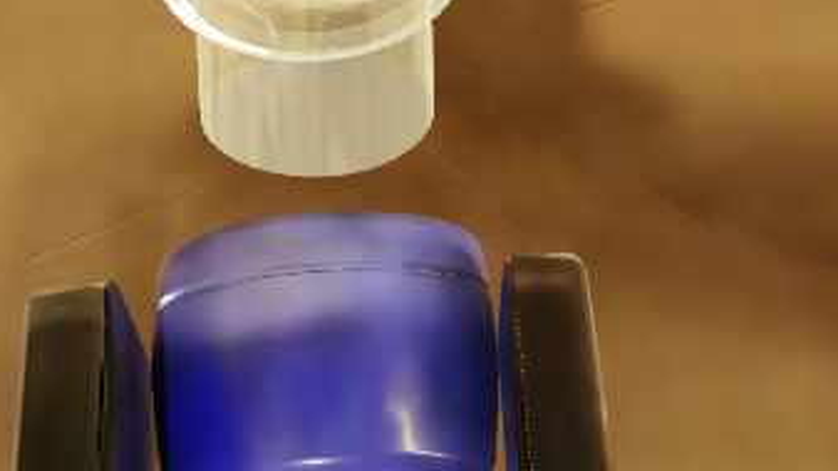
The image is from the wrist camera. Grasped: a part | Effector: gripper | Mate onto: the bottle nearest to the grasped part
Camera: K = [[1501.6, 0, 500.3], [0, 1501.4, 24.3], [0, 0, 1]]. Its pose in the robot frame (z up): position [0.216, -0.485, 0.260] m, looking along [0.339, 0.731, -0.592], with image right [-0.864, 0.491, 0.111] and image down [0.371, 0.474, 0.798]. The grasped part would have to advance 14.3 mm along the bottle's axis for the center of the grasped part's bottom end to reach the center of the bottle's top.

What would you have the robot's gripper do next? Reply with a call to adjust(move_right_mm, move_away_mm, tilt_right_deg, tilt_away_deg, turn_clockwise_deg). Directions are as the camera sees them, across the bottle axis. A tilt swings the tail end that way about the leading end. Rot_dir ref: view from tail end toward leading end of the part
adjust(0.3, -1.8, 0, -14, 0)
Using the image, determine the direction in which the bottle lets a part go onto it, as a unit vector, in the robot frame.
[0.00, 0.00, -1.00]
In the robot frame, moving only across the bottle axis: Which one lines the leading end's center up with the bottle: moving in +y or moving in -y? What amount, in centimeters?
-y, 0.13 cm
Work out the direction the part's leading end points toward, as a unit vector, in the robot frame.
[-0.13, -0.19, -0.97]
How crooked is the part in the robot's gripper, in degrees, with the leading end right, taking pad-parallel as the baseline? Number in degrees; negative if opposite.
-1
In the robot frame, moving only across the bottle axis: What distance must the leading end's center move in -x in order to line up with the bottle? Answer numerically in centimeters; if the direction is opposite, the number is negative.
+0.13
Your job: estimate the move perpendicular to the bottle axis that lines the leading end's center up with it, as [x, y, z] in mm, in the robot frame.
[-1.3, -1.3, 0.0]
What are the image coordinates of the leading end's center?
(322, 255)
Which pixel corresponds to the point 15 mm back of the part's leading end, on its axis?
(329, 419)
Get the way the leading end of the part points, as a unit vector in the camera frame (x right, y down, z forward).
[-0.09, -0.92, 0.39]
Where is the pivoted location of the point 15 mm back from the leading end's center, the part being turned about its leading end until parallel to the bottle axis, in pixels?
(329, 408)
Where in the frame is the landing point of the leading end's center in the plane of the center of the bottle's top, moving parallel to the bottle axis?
(316, 126)
